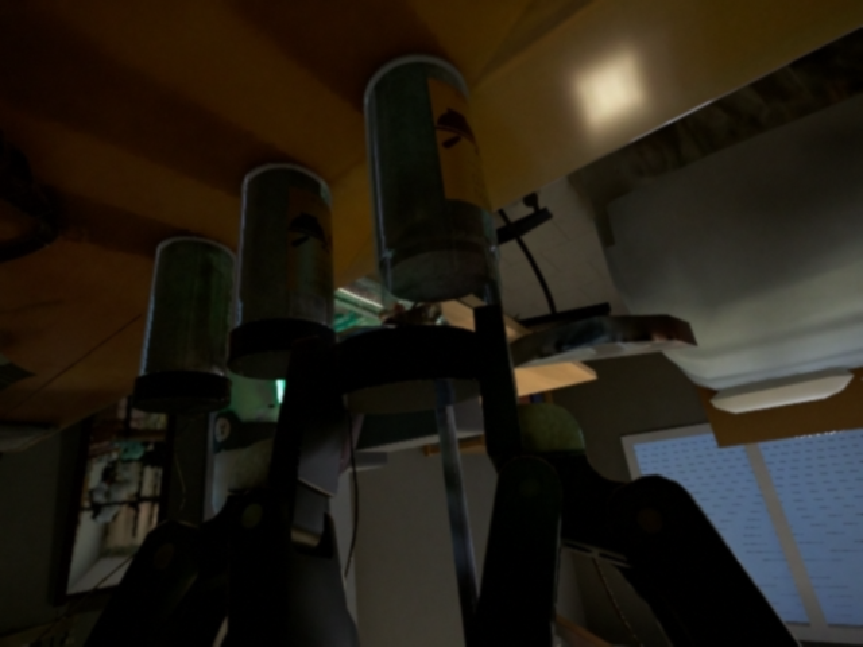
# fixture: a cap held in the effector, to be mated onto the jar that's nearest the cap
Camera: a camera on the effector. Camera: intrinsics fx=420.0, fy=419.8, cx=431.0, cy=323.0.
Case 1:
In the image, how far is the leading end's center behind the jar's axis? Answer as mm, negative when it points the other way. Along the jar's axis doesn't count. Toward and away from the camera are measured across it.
-12.1
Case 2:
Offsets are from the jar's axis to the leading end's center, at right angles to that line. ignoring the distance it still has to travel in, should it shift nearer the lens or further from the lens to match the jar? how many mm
further from the lens, 12.1 mm
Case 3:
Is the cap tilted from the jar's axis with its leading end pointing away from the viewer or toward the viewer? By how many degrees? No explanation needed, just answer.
1 degree toward
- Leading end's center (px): [406, 353]
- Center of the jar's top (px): [439, 279]
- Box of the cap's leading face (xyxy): [324, 323, 485, 374]
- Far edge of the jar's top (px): [440, 302]
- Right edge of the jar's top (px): [494, 273]
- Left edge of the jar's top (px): [384, 285]
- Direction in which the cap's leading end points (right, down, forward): [-0.11, -0.93, 0.35]
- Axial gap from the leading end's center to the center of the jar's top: 28.0 mm
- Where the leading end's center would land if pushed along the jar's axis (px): [398, 265]
